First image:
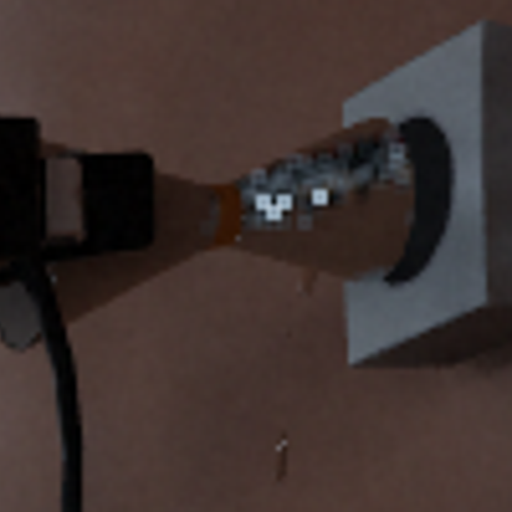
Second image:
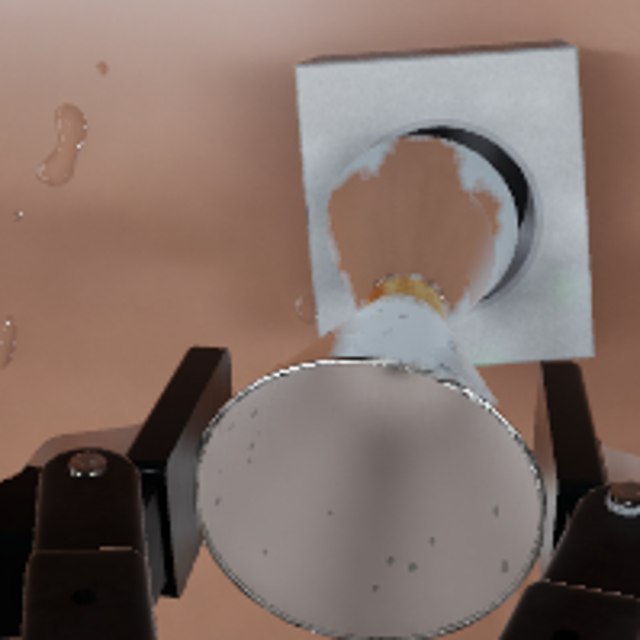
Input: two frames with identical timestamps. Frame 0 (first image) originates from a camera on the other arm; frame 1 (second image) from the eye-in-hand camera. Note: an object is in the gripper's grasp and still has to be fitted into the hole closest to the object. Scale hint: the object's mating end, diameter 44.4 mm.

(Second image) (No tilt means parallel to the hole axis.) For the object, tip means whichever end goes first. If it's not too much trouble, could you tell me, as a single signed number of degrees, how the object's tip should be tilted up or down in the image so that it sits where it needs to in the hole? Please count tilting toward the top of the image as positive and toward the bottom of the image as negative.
-7.4°
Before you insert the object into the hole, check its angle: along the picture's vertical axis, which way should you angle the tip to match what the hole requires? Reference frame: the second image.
Down
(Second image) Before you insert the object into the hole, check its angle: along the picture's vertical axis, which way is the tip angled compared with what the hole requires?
Up
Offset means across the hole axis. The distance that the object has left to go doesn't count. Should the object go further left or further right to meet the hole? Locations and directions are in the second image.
right
